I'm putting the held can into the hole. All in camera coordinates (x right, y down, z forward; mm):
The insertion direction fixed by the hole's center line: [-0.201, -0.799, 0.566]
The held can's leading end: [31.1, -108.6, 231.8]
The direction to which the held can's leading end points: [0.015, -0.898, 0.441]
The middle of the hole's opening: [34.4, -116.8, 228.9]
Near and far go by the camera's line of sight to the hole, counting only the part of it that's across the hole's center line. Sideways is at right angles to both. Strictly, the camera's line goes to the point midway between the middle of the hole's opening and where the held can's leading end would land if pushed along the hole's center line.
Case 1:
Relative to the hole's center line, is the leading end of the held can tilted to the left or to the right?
Right
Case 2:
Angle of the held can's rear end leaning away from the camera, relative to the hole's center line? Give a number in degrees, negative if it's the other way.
1
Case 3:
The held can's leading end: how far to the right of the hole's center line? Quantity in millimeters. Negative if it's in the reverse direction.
-7
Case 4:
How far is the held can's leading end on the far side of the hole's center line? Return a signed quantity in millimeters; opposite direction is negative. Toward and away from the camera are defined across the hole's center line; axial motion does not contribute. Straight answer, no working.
4
